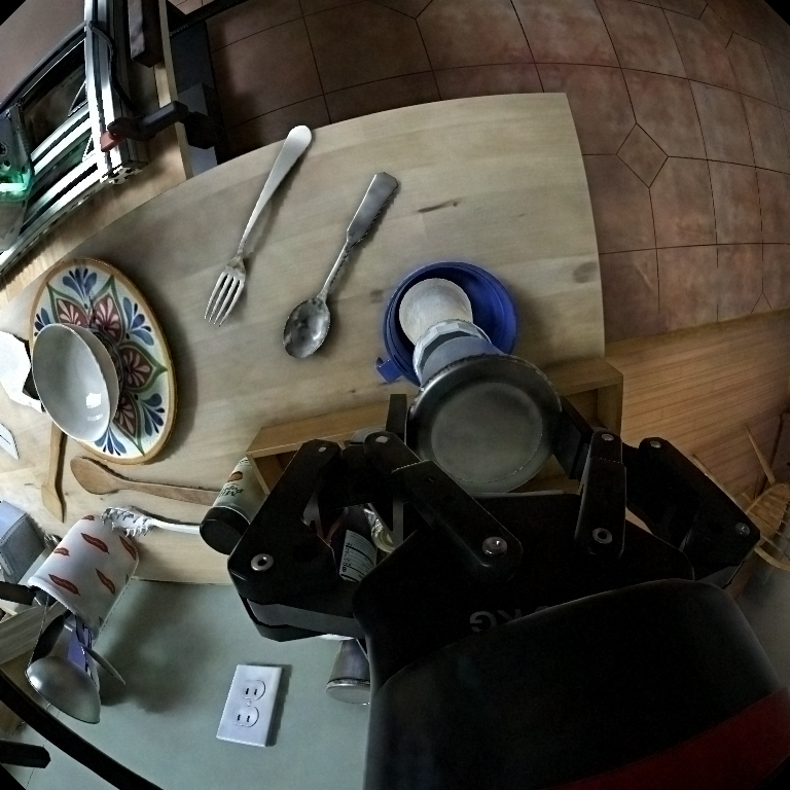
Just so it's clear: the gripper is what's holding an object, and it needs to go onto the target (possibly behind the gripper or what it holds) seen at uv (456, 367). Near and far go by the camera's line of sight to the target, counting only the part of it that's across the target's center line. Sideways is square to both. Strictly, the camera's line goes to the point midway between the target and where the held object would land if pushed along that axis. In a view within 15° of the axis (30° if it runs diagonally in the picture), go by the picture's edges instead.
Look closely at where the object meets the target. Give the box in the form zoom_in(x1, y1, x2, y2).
zoom_in(410, 300, 590, 480)
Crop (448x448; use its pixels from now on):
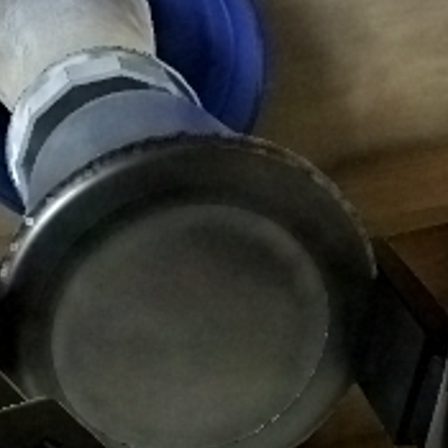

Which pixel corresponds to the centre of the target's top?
(115, 167)

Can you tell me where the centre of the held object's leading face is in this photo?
(137, 196)

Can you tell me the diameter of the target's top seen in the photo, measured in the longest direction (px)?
198 px

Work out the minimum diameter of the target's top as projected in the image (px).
184 px

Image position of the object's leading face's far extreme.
(172, 287)

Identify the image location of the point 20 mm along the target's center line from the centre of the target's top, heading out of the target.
(128, 201)

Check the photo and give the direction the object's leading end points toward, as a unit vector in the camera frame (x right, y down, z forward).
[0.03, -0.39, 0.92]

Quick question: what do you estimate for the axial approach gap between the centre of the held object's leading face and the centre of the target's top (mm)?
3 mm

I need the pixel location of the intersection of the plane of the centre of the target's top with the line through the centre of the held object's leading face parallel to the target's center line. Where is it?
(135, 191)

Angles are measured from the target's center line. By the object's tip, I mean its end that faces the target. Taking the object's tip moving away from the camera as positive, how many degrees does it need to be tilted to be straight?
-1.8°

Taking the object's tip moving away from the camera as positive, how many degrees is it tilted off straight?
1.8°

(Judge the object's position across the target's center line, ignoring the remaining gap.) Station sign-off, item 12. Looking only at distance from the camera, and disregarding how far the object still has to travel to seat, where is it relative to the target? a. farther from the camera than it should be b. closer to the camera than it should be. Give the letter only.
a

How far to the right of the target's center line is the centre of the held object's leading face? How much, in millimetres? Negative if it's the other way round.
2

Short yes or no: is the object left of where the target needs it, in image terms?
No
